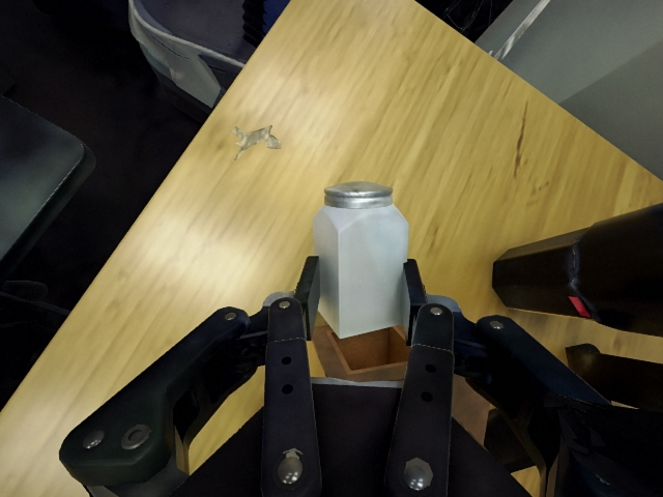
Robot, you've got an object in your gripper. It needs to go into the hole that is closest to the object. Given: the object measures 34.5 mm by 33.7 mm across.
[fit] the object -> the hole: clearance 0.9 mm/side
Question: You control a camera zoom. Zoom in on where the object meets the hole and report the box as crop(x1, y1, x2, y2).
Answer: crop(210, 130, 500, 420)
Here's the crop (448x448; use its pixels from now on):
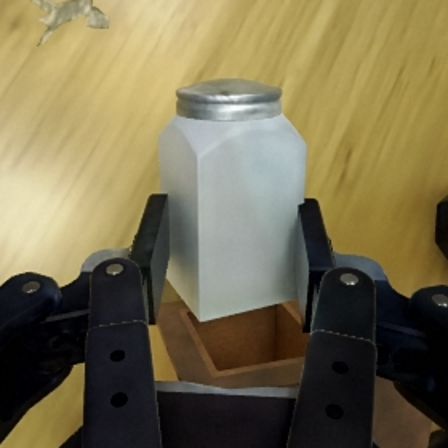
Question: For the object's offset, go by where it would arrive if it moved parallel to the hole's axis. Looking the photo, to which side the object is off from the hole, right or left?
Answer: Left
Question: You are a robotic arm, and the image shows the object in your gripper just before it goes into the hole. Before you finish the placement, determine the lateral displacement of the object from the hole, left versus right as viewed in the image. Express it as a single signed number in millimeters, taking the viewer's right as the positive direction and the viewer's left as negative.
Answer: -8.4 mm
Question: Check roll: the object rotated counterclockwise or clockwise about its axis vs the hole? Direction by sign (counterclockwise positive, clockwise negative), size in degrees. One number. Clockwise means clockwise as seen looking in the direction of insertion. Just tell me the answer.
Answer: 6
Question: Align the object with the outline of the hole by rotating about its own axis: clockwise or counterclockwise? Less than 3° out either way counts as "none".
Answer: clockwise
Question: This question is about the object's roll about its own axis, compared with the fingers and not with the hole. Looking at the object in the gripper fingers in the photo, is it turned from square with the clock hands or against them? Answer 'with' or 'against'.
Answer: against
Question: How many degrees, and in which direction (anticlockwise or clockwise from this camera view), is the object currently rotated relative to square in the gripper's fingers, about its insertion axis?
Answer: 27°, anticlockwise
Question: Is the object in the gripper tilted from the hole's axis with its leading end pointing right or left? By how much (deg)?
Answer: right, 1°
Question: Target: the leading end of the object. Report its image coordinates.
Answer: (227, 286)
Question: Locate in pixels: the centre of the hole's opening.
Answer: (251, 330)
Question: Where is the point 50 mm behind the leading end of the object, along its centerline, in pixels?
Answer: (228, 139)
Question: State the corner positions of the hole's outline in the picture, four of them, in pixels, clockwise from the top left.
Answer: (186, 312), (277, 299), (326, 352), (217, 371)
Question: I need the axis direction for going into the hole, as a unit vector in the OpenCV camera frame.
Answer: [0.00, 0.96, 0.26]
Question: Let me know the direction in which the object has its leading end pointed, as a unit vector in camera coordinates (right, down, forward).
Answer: [0.02, 0.96, 0.29]
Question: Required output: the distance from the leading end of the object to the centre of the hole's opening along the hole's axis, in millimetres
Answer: 16.4 mm
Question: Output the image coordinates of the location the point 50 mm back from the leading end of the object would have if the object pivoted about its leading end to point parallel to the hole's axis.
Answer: (231, 138)
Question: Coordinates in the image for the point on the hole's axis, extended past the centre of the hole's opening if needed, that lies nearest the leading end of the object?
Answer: (252, 287)
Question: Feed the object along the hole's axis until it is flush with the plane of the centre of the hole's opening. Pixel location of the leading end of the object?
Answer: (226, 329)
